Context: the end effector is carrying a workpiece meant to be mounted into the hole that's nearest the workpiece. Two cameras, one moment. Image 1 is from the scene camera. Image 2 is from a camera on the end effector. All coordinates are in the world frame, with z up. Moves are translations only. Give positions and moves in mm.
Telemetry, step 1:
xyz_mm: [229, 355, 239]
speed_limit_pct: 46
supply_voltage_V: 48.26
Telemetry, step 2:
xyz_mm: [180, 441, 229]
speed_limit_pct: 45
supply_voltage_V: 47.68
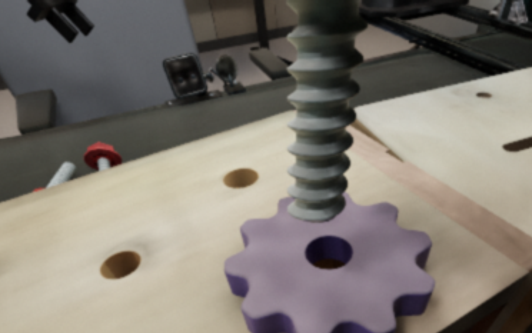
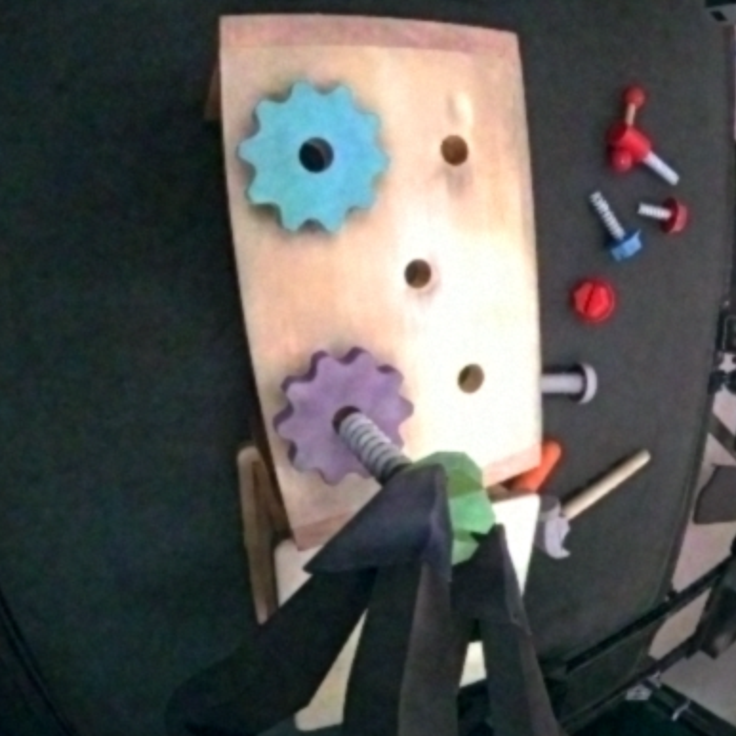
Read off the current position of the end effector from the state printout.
[180, 441, 229]

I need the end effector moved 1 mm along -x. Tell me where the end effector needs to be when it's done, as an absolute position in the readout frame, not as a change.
[179, 441, 229]
